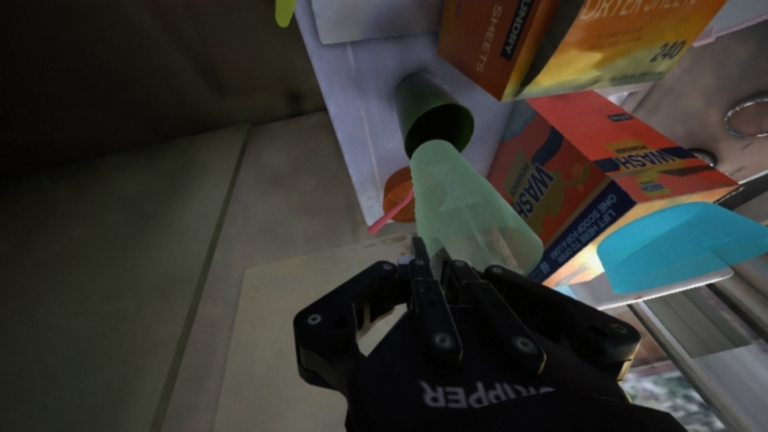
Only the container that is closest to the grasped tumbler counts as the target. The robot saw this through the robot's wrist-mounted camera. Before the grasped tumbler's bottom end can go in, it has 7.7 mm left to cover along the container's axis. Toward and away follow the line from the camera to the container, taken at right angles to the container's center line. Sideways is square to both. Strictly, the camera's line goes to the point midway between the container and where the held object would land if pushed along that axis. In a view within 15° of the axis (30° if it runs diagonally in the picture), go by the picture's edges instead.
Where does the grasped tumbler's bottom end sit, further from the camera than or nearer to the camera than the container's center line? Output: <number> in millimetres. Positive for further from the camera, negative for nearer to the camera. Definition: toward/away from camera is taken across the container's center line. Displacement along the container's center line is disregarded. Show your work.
Leading end at (432, 161), container at (439, 138)
Gap along the axis ≈ 7.7 mm
Pushed straight in, it lands at (430, 157)
Its miss has a component of 11.8 px further from the camera
Scale that way ≈ 0.67 px/mm
Offset = 11.8 / 0.67 = 17.6 mm
=> 17.6

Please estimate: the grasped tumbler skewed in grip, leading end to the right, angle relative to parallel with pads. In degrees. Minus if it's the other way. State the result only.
-5

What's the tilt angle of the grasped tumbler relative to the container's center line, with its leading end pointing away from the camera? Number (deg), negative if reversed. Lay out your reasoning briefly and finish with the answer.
If it were straight, the grasped tumbler would be seen about 45° from end-on
It's seen about 33° from end-on
Its back end leans 45 - 33 = 12° nearer to the camera, so its leading end points further from the camera
=> 12
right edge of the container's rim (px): (472, 118)
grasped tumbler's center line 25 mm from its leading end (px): (438, 172)
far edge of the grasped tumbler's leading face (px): (441, 177)
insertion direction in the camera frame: [-0.18, -0.78, 0.60]
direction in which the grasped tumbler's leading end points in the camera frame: [-0.07, -0.67, 0.74]
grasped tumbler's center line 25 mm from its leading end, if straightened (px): (440, 175)
